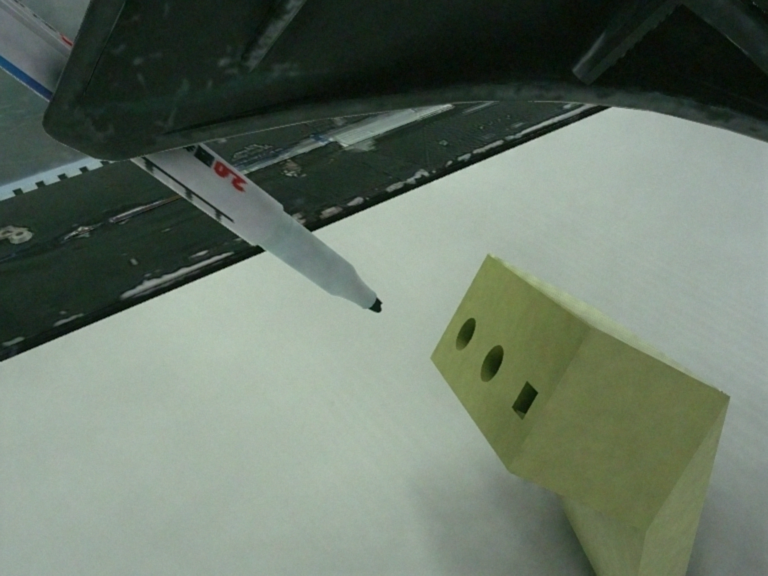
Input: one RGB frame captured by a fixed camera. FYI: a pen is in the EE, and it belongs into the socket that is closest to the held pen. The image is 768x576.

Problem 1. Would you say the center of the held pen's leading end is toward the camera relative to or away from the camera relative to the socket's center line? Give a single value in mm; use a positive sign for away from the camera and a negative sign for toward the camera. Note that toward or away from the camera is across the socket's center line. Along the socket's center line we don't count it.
0.7
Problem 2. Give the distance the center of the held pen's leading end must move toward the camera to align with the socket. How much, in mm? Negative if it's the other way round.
0.7
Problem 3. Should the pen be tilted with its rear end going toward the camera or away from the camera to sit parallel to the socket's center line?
away
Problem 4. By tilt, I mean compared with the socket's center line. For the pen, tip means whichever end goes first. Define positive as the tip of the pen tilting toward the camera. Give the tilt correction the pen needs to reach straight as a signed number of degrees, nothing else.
14
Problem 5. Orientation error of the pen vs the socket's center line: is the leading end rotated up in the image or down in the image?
down
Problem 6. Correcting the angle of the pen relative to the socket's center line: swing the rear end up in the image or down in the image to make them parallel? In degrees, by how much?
10° down
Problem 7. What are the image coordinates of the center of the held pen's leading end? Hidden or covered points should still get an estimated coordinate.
(382, 310)
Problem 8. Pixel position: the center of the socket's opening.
(491, 363)
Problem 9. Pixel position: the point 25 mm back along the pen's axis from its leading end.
(297, 247)
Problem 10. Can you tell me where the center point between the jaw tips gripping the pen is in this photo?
(138, 137)
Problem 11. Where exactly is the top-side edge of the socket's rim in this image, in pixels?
(500, 345)
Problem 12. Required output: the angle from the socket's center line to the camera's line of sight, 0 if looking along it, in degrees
65
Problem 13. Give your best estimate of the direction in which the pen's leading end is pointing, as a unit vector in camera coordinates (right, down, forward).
[0.69, 0.53, 0.50]
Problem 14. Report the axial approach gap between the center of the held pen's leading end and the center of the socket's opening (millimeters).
29.2
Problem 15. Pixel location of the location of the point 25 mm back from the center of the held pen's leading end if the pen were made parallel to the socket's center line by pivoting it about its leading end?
(280, 261)
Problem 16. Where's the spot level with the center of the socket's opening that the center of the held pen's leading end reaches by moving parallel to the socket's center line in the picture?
(491, 361)
